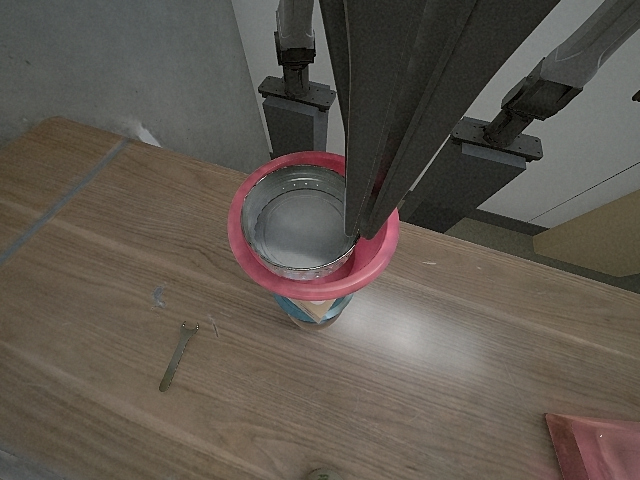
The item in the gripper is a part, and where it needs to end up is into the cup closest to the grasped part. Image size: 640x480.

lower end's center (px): (305, 231)

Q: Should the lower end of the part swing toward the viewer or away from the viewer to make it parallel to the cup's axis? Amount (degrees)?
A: 0°
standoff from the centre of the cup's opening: 4.0 mm
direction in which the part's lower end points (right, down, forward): [-0.02, 0.42, 0.91]
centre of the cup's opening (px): (314, 210)

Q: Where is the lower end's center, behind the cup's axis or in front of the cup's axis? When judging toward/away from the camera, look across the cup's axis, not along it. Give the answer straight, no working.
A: in front

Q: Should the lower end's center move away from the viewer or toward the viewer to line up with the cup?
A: away
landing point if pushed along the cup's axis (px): (305, 236)
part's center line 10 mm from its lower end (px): (304, 217)
